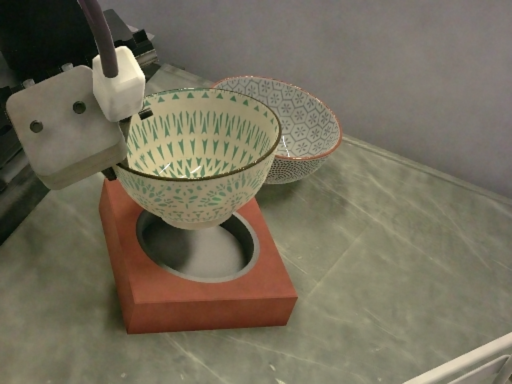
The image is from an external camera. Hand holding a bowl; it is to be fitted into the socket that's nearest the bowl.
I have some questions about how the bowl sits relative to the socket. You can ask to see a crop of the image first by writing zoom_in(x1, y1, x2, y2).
zoom_in(90, 80, 350, 340)
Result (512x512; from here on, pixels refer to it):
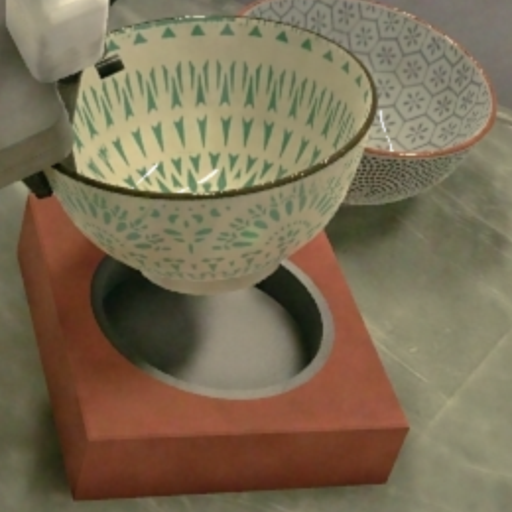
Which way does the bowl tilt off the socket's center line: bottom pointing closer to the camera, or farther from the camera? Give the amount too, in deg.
1° closer
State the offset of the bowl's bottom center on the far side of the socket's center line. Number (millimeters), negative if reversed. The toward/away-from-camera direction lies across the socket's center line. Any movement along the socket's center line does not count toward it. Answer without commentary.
+5.1
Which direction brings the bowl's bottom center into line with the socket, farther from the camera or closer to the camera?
Closer
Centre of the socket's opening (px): (213, 308)
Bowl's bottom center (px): (210, 250)
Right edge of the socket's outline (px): (322, 340)
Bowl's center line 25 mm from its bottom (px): (206, 191)
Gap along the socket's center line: 20.9 mm
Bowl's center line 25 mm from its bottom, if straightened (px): (226, 195)
